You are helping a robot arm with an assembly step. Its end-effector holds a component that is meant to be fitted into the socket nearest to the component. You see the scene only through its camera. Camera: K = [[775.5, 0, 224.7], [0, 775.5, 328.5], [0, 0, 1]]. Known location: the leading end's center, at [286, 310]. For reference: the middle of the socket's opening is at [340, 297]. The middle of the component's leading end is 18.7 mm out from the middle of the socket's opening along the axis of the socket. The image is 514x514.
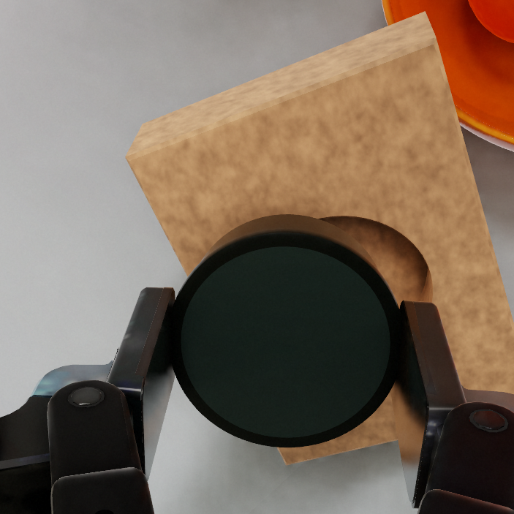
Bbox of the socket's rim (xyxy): [250, 215, 432, 368]

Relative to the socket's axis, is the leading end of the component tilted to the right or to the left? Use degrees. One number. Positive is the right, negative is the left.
-1
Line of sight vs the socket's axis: 33°
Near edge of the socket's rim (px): [343, 215]

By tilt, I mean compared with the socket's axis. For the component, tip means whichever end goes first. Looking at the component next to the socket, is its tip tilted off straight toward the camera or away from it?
Its tip is tilted off away from the camera.

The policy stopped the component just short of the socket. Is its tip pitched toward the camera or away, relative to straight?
Its tip is pitched away from the camera.

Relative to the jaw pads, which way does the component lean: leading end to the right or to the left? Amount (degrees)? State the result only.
Right, 1°
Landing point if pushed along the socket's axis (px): [289, 266]
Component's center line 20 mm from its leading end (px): [284, 346]

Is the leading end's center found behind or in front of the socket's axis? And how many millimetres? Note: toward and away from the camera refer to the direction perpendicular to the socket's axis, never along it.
In front, 8 mm

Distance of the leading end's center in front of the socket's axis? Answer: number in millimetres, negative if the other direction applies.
8
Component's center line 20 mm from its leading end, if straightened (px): [282, 366]
